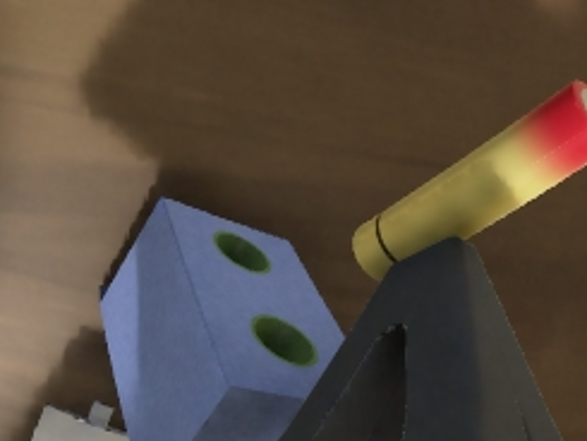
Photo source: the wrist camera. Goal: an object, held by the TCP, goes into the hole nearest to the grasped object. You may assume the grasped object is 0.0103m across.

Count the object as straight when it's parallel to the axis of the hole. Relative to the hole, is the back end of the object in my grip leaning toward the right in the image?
Yes
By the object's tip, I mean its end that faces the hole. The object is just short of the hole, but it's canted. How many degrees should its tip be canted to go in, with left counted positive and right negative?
-18°
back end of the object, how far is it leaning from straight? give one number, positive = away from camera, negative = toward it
-21°
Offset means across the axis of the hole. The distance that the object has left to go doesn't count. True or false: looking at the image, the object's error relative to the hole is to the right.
True
